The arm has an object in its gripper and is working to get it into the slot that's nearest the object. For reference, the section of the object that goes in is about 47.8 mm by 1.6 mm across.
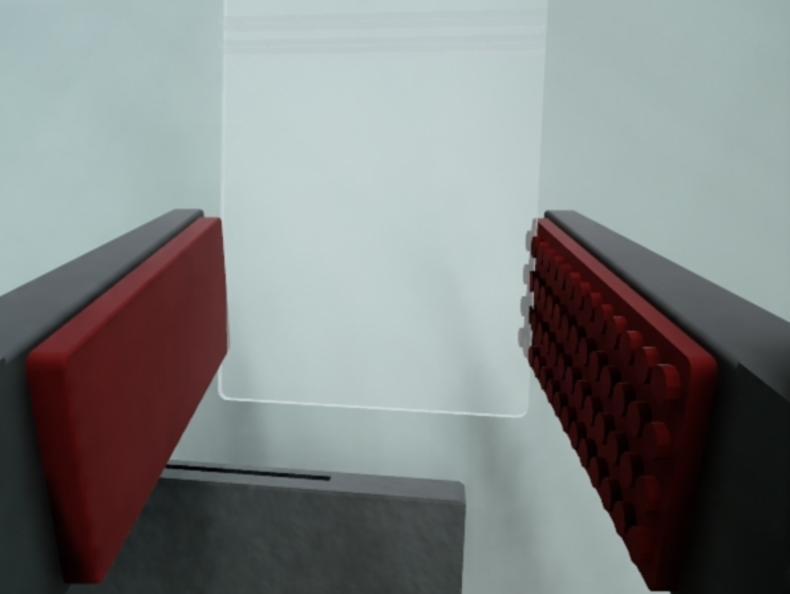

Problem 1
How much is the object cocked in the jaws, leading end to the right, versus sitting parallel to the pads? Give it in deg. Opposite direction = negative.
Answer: -1.5

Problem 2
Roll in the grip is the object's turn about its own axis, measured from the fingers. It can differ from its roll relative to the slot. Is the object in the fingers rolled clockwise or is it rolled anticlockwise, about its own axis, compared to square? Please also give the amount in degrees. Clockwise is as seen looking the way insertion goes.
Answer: clockwise, 7.8°

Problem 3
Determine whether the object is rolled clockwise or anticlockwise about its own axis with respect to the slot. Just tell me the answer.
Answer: clockwise

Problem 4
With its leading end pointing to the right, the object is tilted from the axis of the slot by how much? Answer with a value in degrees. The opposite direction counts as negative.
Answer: 0.6

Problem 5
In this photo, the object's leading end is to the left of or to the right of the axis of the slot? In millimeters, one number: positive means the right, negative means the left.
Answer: 28.8

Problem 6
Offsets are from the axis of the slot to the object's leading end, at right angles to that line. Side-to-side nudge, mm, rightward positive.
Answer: -28.8 mm

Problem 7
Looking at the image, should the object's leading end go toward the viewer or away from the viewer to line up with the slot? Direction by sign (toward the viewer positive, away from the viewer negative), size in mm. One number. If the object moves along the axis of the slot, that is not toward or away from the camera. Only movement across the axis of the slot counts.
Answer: -7.5

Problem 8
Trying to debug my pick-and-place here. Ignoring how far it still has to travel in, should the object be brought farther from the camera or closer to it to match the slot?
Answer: Farther

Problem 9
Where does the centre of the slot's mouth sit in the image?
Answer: [181, 467]

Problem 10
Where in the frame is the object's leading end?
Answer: [368, 407]

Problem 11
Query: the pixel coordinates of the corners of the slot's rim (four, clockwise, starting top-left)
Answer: [35, 458], [43, 454], [331, 476], [329, 480]

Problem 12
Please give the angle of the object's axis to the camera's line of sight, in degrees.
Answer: 78.3°

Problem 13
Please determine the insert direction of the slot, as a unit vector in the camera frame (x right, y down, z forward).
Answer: [-0.04, 1.00, 0.07]

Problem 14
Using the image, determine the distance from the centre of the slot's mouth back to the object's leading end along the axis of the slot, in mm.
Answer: 11.6 mm

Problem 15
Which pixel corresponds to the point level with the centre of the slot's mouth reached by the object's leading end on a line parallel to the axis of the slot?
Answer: [365, 481]

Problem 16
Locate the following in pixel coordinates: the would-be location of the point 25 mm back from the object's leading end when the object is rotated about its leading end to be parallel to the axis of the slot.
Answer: [374, 243]

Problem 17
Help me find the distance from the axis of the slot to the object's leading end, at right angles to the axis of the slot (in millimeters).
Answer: 29.7 mm

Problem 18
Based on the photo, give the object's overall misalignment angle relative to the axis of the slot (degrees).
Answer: 0.7°
